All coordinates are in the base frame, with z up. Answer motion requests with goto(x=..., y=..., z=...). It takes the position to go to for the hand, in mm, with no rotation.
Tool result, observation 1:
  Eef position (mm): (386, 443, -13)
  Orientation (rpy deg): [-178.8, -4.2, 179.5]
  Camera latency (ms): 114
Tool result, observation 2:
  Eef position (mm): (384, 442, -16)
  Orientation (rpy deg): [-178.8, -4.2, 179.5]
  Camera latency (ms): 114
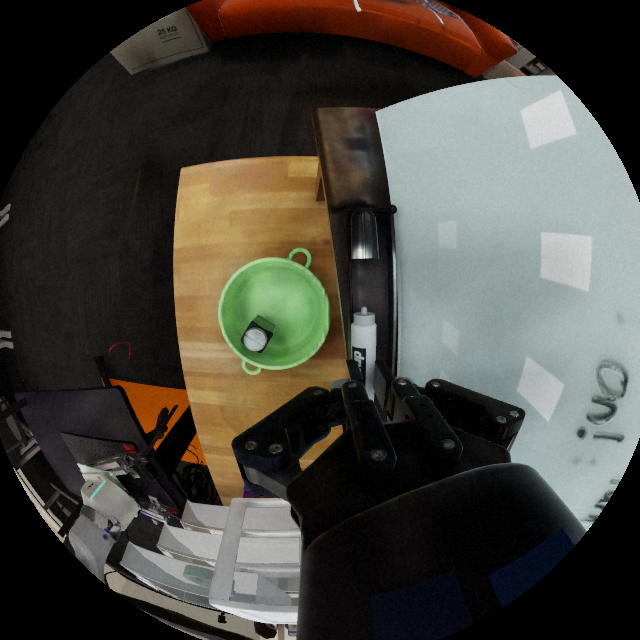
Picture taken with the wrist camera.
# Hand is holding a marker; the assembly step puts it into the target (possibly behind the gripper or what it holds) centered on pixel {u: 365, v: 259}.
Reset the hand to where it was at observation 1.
goto(x=386, y=443, z=-13)
